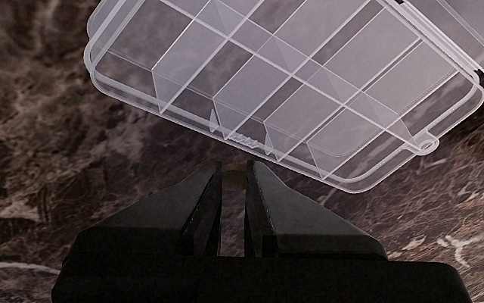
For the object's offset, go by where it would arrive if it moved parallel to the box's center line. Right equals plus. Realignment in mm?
20.3 mm
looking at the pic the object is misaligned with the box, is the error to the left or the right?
to the left
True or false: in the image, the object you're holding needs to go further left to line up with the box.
False
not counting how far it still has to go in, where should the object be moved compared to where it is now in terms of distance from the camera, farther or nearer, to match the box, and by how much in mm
nearer, 10.5 mm
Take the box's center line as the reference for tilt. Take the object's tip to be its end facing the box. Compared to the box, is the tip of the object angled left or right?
Right.
